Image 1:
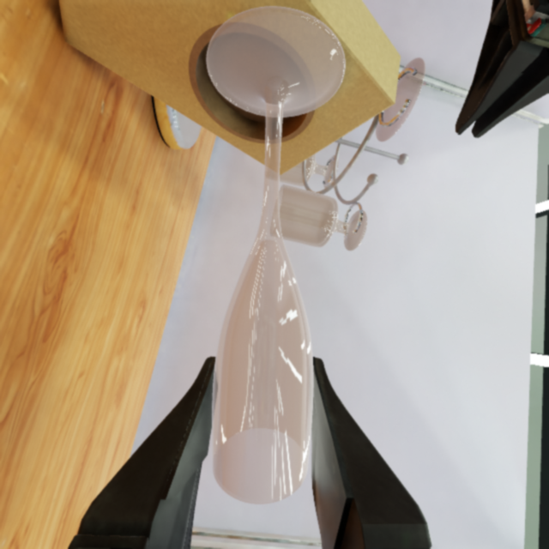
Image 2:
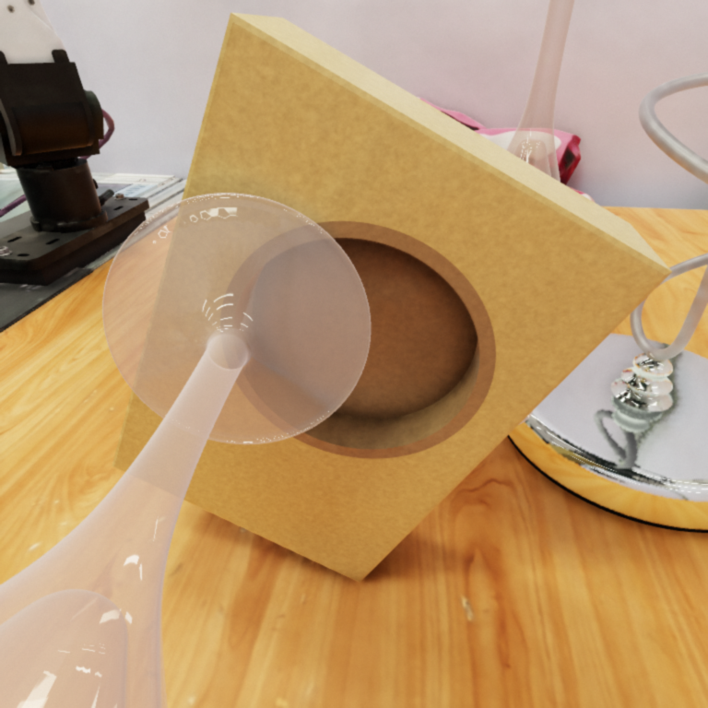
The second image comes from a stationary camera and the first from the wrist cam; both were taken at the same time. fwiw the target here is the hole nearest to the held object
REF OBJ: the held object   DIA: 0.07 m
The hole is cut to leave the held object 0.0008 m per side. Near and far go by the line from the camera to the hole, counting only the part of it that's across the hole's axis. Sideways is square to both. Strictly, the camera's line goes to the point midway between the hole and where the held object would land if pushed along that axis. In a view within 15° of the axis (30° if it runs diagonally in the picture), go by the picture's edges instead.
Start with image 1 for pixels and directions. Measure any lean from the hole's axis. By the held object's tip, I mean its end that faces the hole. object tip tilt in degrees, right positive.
-12
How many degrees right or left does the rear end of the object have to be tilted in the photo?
12° left.
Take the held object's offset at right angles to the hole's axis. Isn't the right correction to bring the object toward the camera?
No
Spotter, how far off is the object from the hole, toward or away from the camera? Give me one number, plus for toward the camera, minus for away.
+29.6 mm
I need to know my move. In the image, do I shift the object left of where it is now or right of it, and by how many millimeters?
Left of it, 9.1 mm
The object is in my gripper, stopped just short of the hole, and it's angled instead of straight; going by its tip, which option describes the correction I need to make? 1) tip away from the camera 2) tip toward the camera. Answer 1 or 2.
1
